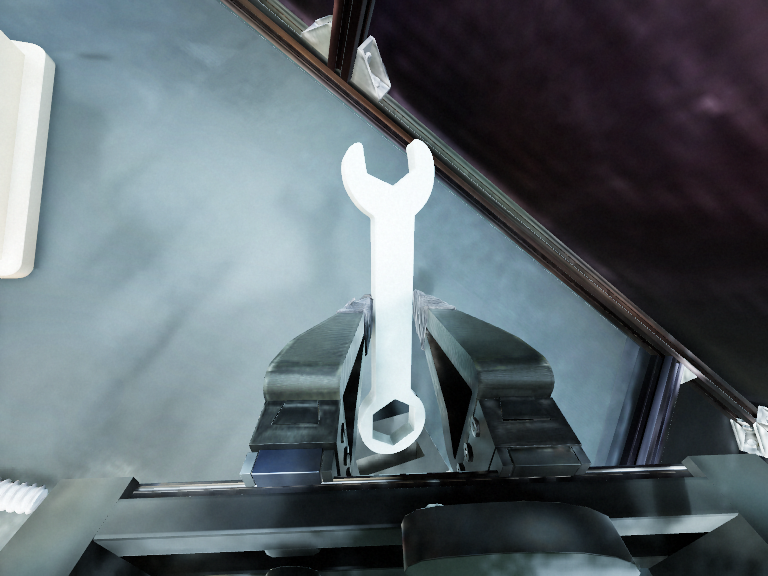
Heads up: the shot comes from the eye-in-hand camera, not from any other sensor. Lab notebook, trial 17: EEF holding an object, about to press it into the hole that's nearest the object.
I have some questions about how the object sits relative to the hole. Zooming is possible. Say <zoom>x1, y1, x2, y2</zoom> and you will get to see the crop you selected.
<zoom>210, 170, 600, 560</zoom>
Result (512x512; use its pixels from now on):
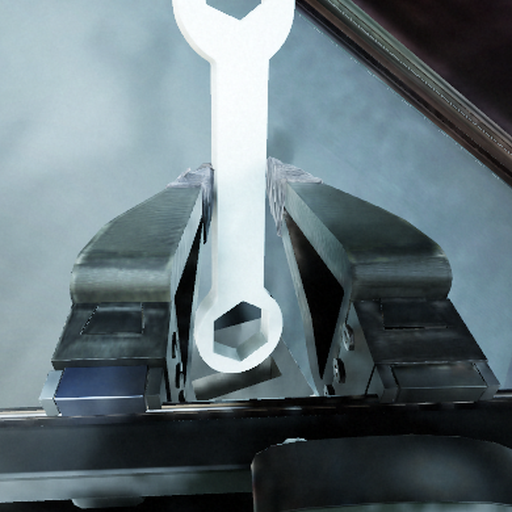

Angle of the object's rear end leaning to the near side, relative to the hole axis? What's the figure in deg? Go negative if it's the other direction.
-11

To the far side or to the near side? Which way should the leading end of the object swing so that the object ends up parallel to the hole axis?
far side

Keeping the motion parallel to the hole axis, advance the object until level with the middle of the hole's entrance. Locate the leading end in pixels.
[237, 378]

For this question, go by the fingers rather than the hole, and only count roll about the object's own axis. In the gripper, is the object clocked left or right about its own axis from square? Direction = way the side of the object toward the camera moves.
right

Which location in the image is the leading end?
[237, 364]

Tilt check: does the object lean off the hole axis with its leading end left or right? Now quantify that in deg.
0°

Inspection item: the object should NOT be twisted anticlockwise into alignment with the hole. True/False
False

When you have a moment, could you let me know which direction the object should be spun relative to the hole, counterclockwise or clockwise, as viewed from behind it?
Counterclockwise

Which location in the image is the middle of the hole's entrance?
[237, 378]

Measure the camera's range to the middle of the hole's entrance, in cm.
18.9 cm

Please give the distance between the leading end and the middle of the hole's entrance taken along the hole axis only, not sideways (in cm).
0.84 cm

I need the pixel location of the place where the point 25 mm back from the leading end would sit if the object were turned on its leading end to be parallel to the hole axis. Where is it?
[238, 319]

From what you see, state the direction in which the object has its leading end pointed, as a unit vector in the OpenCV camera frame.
[0.00, 0.99, 0.17]

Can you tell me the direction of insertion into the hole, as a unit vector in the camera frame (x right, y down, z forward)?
[0.00, 0.94, 0.35]

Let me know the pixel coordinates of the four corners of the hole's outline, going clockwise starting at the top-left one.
[191, 381], [271, 355], [282, 375], [197, 403]

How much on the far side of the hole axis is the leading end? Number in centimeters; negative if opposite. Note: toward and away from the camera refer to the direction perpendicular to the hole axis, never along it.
-0.02

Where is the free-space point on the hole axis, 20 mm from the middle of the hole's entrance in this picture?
[237, 344]

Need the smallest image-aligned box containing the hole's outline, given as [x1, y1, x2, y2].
[191, 355, 282, 403]
